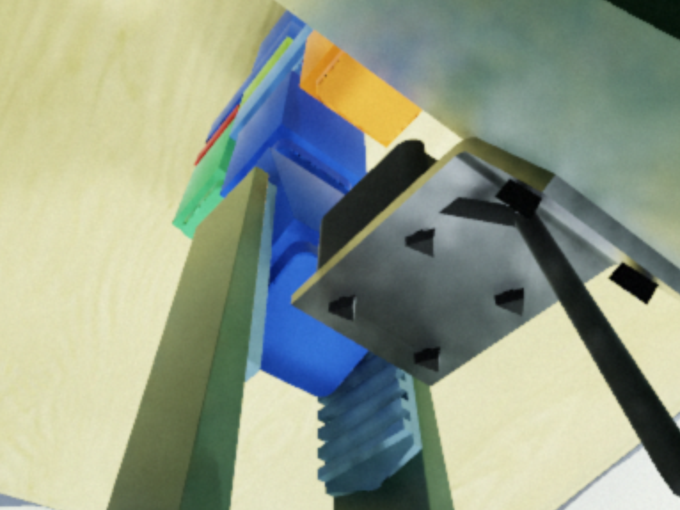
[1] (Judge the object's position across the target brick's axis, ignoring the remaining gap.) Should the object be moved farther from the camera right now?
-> Yes

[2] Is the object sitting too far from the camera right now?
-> No

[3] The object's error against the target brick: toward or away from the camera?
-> Toward

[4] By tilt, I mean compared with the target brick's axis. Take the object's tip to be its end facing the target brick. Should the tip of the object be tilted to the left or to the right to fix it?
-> The tip should be tilted to the right.

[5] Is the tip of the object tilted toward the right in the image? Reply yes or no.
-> no

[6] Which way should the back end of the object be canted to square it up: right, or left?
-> It should be canted left.

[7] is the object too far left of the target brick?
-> yes

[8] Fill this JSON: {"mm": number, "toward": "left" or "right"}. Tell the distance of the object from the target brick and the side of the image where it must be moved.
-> {"mm": 1.5, "toward": "right"}

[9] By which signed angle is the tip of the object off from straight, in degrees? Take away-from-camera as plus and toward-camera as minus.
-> +11°

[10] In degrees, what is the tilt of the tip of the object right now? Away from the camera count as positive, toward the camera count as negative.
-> +11°
